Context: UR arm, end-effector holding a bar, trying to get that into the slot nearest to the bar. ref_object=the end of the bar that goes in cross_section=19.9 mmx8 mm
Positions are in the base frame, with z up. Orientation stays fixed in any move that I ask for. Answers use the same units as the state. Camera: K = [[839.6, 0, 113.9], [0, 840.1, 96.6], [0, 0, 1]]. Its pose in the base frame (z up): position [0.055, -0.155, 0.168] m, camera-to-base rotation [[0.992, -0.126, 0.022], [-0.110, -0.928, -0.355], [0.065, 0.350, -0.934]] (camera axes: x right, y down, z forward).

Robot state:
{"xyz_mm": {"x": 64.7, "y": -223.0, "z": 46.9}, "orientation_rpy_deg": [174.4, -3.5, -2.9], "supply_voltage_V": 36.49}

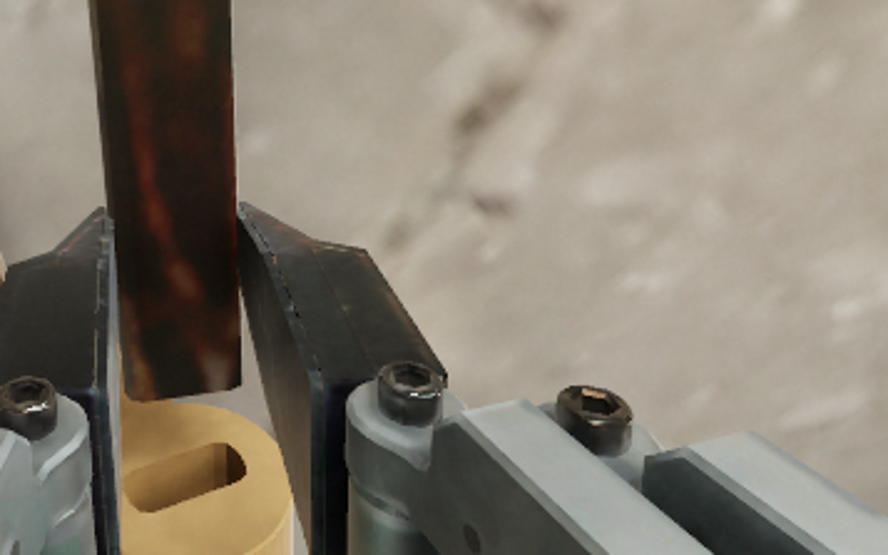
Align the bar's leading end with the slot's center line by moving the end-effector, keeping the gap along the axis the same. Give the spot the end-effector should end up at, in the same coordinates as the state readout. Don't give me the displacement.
{"x": 64.1, "y": -223.0, "z": 46.6}

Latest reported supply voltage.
36.49 V

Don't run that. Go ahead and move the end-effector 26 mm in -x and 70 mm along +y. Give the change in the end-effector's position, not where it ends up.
{"x": -26.0, "y": 70.0, "z": 0.0}
